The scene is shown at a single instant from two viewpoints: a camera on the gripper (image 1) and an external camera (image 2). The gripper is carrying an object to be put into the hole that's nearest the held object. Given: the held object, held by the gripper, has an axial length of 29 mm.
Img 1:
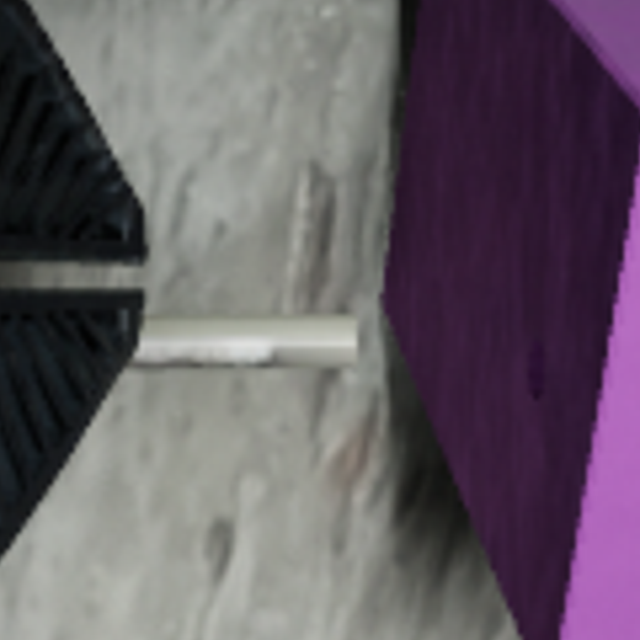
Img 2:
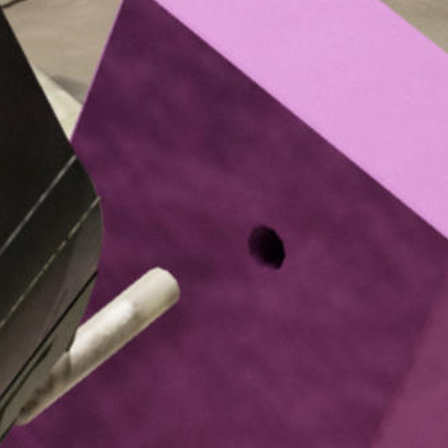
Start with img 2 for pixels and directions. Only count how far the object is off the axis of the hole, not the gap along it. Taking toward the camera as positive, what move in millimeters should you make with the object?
2.0 mm
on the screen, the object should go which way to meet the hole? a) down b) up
a
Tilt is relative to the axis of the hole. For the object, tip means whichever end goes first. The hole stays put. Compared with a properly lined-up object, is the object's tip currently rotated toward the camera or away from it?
The tip is rotated 5° toward the camera.
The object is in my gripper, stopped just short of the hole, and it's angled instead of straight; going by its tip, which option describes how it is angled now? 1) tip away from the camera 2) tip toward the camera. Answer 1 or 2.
2
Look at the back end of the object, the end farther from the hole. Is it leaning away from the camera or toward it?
Away
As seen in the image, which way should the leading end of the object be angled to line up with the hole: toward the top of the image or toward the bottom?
bottom
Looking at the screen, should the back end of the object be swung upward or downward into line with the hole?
upward
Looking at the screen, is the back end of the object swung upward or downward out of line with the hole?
downward
